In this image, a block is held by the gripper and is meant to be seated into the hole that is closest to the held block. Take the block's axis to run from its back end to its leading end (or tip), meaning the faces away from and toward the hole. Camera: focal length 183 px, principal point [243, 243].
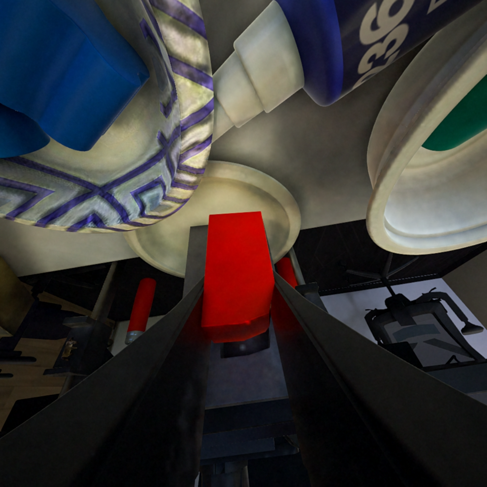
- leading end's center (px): [240, 284]
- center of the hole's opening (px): [242, 301]
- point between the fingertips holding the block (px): [237, 274]
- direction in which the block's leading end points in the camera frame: [0.03, 0.63, 0.78]
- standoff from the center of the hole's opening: 22 mm
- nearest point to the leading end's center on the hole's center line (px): [241, 287]
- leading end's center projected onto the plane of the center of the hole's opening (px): [242, 299]
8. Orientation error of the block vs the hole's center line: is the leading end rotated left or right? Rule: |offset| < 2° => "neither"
neither
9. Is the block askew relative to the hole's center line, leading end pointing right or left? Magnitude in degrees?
left, 1°
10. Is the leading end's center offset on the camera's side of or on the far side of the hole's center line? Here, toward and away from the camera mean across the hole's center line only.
far side
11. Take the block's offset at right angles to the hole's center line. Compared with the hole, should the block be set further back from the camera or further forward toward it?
Further forward
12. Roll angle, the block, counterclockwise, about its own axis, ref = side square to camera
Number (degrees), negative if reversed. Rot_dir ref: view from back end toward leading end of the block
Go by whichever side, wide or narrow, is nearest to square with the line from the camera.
-2
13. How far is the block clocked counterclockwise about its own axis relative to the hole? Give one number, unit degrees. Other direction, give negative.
-2
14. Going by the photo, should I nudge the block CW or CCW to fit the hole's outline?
Nudge it 2° CCW.
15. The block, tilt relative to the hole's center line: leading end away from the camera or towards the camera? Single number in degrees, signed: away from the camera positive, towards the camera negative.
0
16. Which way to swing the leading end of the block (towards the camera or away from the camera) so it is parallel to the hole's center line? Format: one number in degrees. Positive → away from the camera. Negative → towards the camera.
0
